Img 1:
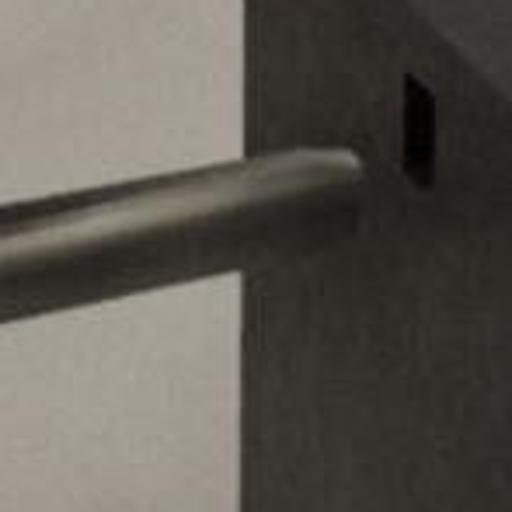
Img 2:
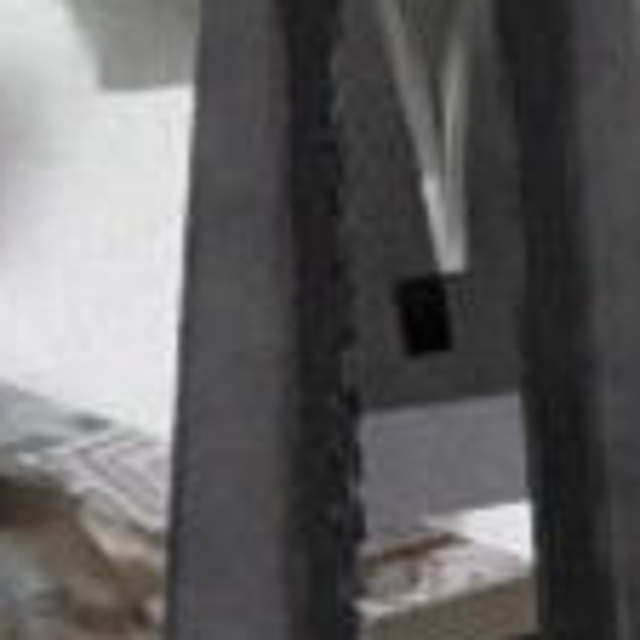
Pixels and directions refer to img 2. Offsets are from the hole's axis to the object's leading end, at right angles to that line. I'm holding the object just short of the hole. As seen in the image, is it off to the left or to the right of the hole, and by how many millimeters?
To the right, 4.1 mm
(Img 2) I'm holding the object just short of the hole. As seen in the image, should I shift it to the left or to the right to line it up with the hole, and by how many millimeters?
To the left, 4.1 mm
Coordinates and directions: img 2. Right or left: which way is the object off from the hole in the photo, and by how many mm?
Right, 4.1 mm
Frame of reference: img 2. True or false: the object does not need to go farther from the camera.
True
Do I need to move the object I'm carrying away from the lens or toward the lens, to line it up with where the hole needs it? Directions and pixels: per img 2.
I need to move it toward the lens.
